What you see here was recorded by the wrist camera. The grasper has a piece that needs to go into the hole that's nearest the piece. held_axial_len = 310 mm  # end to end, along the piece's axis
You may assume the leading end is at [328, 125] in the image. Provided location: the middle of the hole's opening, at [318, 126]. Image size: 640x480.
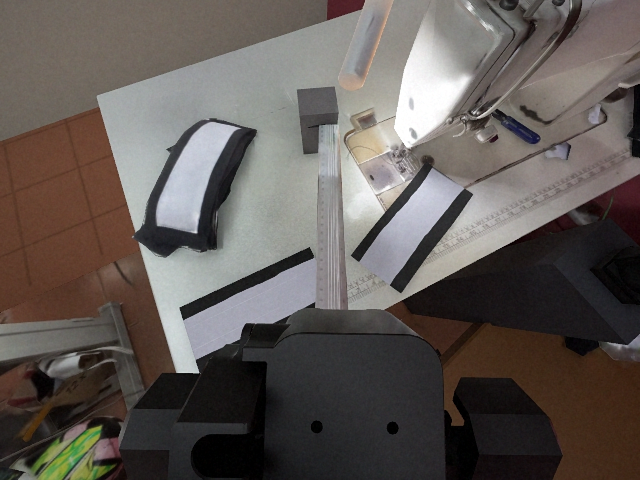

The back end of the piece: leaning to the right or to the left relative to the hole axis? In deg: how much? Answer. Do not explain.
left, 5°

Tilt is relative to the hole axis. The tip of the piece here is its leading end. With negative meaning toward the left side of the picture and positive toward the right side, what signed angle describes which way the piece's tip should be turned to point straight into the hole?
-5°

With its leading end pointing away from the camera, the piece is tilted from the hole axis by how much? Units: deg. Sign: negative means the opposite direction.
13

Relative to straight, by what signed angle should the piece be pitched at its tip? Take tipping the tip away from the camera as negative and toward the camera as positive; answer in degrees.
+13°
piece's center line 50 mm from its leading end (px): [329, 148]
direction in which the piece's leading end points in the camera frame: [0.01, -0.88, 0.47]
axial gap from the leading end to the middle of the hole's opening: 2 mm
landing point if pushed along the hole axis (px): [328, 123]
